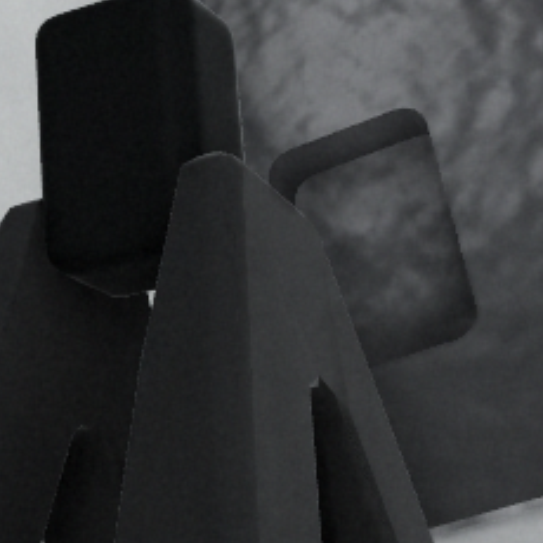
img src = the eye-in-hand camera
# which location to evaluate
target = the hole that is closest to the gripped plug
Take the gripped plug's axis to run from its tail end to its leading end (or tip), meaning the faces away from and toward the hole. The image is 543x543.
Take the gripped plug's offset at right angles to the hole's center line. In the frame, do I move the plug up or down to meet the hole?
up
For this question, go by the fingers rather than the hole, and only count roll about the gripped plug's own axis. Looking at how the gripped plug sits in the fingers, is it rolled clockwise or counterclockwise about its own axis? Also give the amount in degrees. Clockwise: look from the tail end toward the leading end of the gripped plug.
0.0°
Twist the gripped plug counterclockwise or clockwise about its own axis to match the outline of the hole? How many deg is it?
8.2° counterclockwise
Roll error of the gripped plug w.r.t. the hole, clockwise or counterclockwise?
Clockwise
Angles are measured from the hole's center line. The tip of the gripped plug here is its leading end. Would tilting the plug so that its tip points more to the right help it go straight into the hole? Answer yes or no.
no
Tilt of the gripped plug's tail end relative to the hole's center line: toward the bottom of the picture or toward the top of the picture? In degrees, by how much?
4.3° down
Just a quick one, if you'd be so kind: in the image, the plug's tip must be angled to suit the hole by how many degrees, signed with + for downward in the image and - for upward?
+4.3°
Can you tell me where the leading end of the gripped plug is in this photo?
[175, 163]
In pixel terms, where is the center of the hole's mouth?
[367, 240]
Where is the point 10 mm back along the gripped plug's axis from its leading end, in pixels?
[105, 119]
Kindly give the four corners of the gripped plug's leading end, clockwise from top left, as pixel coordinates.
[96, 63], [240, 21], [263, 273], [110, 306]
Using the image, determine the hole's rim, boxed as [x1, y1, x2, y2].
[263, 99, 483, 386]
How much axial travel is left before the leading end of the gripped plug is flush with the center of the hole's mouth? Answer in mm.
29.7 mm
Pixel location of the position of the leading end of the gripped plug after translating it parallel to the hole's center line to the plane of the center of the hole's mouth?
[329, 292]
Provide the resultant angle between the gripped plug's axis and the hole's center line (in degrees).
4.7
